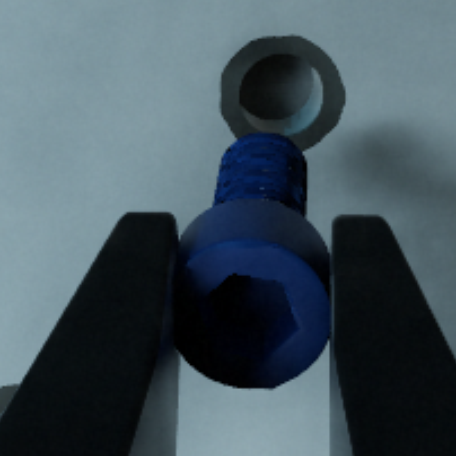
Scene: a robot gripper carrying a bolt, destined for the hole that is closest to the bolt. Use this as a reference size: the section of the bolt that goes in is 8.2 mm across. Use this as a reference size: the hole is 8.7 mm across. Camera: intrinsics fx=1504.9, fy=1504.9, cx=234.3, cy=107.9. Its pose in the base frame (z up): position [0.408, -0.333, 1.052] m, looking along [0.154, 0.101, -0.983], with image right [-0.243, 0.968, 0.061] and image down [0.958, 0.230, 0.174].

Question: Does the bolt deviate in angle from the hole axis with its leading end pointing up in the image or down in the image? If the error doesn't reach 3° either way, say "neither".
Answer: Up
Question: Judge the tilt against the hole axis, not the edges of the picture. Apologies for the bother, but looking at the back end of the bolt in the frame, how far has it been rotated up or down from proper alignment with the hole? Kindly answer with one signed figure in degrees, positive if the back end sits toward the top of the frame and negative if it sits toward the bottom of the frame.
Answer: -10°
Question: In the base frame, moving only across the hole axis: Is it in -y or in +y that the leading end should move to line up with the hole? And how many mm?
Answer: +y, 2 mm
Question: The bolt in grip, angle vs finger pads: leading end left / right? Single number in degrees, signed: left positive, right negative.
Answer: -1
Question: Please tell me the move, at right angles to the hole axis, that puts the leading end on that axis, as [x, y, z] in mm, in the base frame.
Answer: [-4.8, 2.1, 0.0]
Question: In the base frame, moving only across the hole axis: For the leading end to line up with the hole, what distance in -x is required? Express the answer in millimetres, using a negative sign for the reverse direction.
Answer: 5
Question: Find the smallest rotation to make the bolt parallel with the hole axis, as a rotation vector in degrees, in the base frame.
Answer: [-4, -11, 0]
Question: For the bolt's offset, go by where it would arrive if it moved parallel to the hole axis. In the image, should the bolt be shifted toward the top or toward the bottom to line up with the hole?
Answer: Toward the top
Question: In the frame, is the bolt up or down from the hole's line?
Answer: It's down from the line in the frame.
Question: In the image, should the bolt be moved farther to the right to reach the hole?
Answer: Yes
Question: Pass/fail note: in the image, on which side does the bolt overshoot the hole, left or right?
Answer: Left
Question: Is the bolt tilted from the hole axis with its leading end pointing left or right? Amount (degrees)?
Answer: Right, 7°
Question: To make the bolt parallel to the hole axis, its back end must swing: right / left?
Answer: Right
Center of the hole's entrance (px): (281, 95)
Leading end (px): (263, 171)
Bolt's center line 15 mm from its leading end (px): (256, 239)
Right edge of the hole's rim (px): (324, 95)
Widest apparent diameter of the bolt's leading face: 89 px
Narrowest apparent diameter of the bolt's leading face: 81 px
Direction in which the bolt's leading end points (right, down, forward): [0.06, -0.34, 0.94]
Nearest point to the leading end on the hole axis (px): (298, 126)
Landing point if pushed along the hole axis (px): (250, 135)
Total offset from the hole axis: 5 mm
